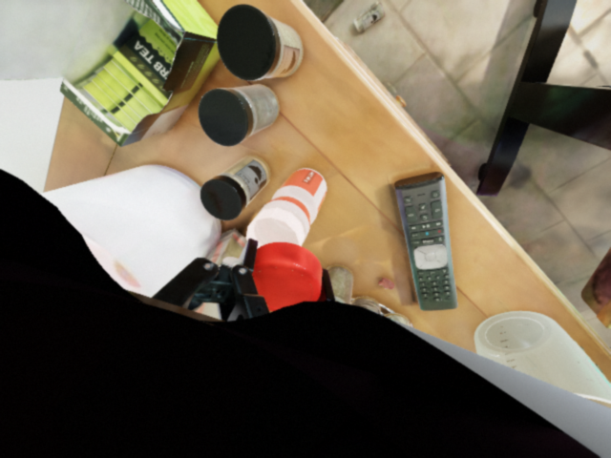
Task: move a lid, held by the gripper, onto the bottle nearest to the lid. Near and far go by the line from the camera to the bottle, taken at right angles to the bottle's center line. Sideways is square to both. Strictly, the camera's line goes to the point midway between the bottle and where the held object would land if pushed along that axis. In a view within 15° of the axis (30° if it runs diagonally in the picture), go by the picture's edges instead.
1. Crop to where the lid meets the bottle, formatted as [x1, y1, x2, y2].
[200, 190, 360, 350]
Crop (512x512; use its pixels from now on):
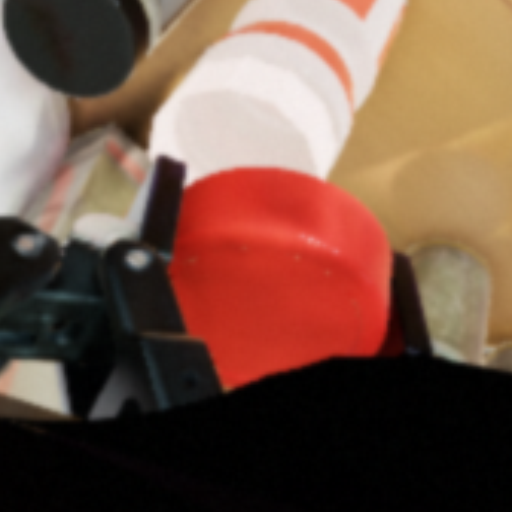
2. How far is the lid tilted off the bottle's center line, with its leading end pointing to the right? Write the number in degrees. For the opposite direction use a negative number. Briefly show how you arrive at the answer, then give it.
Leading end at [272, 255]
10 mm back along its center line: [266, 288]
If it were straight, that would be at [260, 284]
The difference has a component of 7.7 px to the right
At about 4.5 px/mm, that's 7.7 / 4.5 = 1.7 mm
Its rear end leans asin(1.7 / 10) = 10° that way, so its leading end points to the left
=> -10
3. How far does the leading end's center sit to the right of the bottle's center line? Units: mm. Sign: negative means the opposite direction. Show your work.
Leading end at [272, 255], bottle at [234, 164]
Gap along the axis ≈ 30.5 mm
Pushed straight on, it lands at [306, 181]
Its miss has a component of 71.4 px to the right
Scale that way ≈ 3.81 px/mm
Offset = 71.4 / 3.81 = 18.7 mm
=> +18.7
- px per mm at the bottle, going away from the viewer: 3.0
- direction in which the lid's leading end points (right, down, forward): [0.08, -0.60, 0.80]
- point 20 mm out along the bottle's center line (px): [208, 209]
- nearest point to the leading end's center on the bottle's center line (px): [192, 235]
